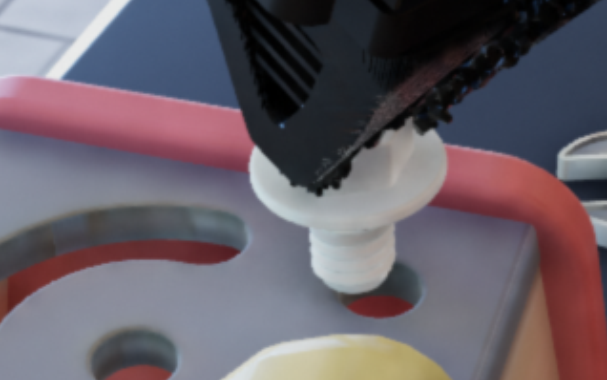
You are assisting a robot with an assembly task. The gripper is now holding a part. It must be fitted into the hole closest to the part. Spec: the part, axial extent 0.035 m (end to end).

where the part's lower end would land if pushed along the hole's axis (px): (355, 284)
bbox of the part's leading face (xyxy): [316, 245, 392, 294]
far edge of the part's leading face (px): (353, 245)
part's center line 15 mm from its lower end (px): (350, 205)
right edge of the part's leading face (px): (392, 268)
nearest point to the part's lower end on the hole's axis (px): (379, 272)
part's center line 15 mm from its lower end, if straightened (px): (351, 205)
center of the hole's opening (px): (380, 287)
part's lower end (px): (354, 269)

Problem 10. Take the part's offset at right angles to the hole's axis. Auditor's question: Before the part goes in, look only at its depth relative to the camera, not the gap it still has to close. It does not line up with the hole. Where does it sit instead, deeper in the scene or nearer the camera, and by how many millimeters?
Deeper in the scene, 1.0 mm

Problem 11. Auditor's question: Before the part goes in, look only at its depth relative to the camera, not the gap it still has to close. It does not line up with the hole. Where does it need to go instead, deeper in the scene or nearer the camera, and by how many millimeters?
Nearer the camera, 1.0 mm
